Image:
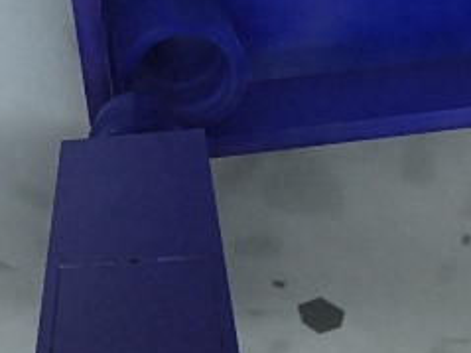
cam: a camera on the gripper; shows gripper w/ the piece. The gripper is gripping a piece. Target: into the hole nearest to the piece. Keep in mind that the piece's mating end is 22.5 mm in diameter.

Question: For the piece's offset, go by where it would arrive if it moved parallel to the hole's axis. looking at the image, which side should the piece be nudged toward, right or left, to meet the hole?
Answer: right
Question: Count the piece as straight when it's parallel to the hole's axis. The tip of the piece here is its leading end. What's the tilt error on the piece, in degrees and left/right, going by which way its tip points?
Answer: 3° right
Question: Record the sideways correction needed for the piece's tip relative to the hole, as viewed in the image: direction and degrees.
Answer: Left, 3°
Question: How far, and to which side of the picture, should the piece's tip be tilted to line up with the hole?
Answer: 3° to the left
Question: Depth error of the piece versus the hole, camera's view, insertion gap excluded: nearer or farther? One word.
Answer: farther
